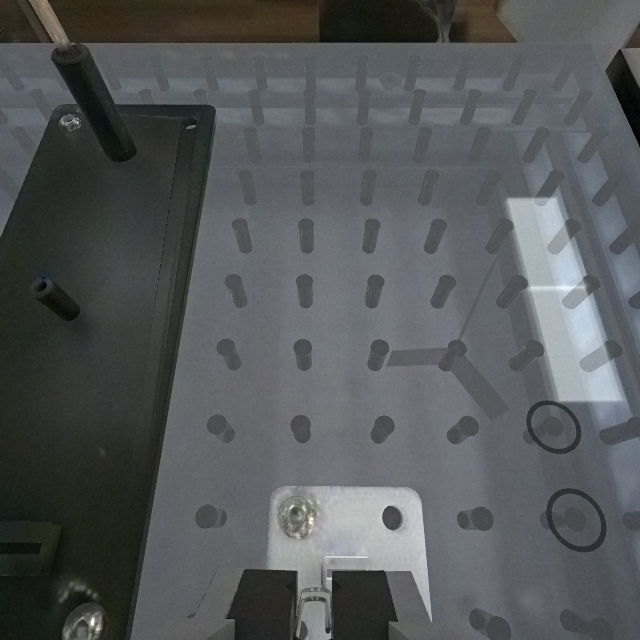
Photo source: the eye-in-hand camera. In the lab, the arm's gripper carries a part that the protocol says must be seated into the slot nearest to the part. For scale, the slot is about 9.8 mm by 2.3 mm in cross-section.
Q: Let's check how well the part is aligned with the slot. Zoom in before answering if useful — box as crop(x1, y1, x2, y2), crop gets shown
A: crop(230, 450, 420, 640)
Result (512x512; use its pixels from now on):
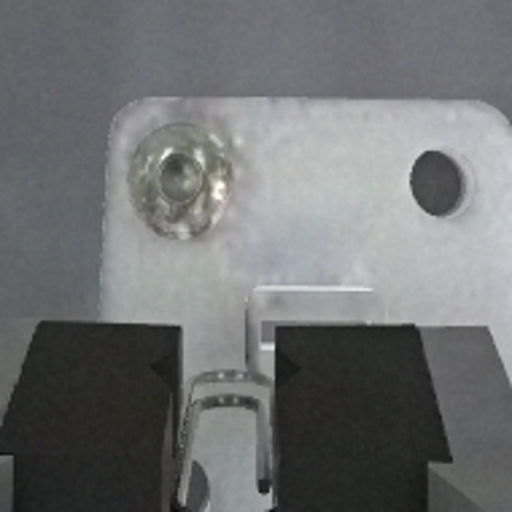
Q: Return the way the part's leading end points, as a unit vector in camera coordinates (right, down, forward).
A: [0.01, 0.35, 0.94]
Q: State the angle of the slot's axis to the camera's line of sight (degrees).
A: 5.2°
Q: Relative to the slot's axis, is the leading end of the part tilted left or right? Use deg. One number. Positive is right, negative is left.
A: 0.5
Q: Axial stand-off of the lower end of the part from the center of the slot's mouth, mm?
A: Unclear when looking along the axis: probably 0 to 10 mm. A look from the side would settle it.
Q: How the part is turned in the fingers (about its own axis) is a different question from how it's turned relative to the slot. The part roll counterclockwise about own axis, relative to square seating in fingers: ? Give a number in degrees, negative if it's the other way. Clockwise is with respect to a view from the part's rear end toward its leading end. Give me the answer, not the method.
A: 0.4
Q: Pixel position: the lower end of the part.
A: [232, 374]
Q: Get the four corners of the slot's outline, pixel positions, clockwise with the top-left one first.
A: [261, 320], [372, 321], [373, 351], [261, 350]
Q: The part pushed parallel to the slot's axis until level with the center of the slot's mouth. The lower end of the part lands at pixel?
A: [232, 369]
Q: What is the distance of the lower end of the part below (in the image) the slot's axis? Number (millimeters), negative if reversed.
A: 2.5
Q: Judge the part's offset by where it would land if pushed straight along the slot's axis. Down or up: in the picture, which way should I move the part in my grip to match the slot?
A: up
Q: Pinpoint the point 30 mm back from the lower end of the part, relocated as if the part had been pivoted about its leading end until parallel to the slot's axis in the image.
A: [225, 434]
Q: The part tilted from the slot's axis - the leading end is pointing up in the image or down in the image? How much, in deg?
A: up, 6.2°
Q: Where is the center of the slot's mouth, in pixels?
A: [316, 336]
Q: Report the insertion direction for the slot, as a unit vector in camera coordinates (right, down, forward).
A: [0.01, 0.45, 0.90]
